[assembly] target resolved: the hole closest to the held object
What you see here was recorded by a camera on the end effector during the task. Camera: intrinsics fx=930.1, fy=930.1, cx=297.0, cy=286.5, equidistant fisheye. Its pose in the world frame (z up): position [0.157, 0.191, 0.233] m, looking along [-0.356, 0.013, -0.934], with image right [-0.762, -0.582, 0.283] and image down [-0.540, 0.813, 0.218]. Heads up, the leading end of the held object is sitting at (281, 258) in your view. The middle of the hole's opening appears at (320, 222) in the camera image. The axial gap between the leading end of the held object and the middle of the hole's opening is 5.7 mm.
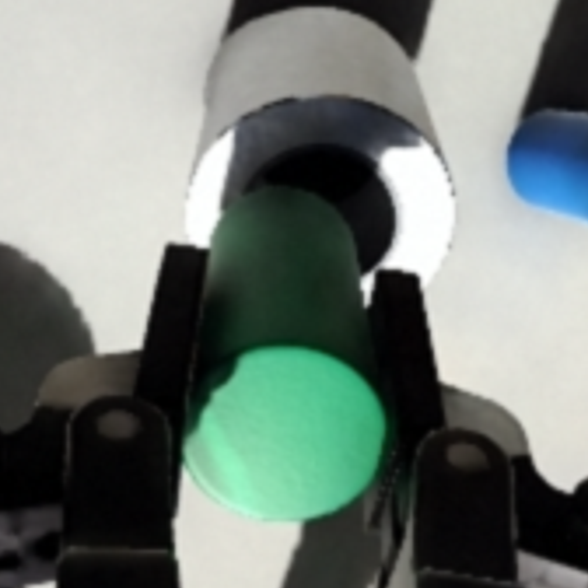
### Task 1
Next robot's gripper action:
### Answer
Tilt the held object's back end 9° further from the camera, pivoting on its leading end. Move the held object 7.7 mm to the right and 4.5 mm nearer to the camera. Then guide it straight in.

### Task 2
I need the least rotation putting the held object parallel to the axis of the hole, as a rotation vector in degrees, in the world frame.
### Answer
[-7, -5, 2]

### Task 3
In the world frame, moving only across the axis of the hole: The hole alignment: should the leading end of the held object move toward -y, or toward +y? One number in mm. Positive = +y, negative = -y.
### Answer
-7.7

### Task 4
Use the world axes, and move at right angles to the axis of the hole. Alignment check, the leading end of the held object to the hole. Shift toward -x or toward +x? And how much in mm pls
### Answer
-x, 2.9 mm

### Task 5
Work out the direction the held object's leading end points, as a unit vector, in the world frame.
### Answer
[-0.09, -0.31, -0.94]

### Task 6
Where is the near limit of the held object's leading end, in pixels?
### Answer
(279, 185)

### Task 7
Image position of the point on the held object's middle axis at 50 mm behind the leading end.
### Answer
(281, 393)

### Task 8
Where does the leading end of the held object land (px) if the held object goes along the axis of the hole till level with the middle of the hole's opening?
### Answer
(281, 243)
